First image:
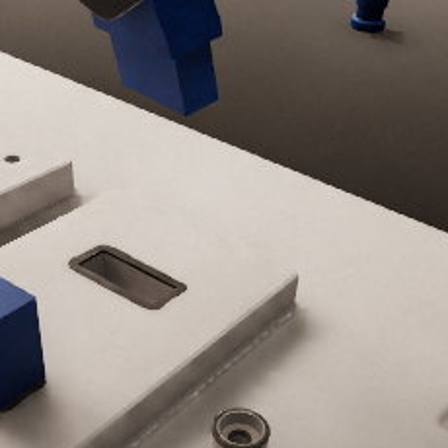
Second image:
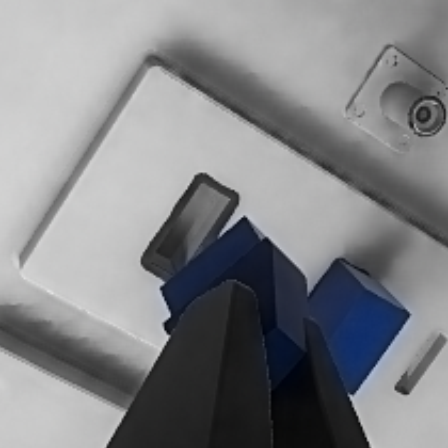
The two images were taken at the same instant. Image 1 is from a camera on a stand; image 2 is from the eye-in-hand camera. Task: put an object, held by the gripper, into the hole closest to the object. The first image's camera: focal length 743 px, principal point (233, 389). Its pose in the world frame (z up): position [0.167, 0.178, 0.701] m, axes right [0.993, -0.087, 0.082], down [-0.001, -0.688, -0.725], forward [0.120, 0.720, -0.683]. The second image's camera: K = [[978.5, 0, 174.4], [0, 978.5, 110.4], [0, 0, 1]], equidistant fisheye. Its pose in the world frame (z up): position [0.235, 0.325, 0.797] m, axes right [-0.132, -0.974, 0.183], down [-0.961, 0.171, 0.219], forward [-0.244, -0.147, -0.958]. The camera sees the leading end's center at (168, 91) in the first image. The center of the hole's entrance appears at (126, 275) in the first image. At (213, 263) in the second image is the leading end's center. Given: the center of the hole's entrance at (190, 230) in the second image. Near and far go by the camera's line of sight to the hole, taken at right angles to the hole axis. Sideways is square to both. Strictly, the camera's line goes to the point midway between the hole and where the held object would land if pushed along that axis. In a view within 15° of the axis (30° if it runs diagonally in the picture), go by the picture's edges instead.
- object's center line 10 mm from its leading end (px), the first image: (156, 29)
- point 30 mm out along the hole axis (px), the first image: (123, 125)
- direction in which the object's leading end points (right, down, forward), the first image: [0.13, 0.67, 0.73]
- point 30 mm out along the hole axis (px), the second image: (224, 289)
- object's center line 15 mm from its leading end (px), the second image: (243, 317)
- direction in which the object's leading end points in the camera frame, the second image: [-0.26, -0.41, 0.87]
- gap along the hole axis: 35.1 mm
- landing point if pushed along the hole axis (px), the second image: (174, 198)
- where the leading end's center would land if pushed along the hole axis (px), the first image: (164, 269)
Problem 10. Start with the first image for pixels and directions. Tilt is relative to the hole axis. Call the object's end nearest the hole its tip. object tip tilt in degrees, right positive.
12.6
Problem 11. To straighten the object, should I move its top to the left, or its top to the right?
Top to the right
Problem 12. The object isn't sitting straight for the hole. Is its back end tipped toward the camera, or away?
Toward
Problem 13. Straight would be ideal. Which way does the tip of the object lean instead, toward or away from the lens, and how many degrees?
Away from the lens, 3.3°
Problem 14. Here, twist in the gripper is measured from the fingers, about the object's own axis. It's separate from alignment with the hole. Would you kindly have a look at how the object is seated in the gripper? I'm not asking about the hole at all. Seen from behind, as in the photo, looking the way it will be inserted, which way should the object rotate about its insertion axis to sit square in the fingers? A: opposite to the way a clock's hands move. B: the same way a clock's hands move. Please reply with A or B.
A
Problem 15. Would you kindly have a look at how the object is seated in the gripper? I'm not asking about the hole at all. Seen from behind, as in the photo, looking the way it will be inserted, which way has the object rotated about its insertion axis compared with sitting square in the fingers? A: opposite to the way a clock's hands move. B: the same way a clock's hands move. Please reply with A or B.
B
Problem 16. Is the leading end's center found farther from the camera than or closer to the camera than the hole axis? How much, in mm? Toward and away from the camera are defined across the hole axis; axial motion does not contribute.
2.2 mm farther
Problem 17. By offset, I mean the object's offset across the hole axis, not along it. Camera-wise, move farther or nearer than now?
Nearer
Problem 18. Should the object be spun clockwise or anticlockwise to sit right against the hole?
anticlockwise
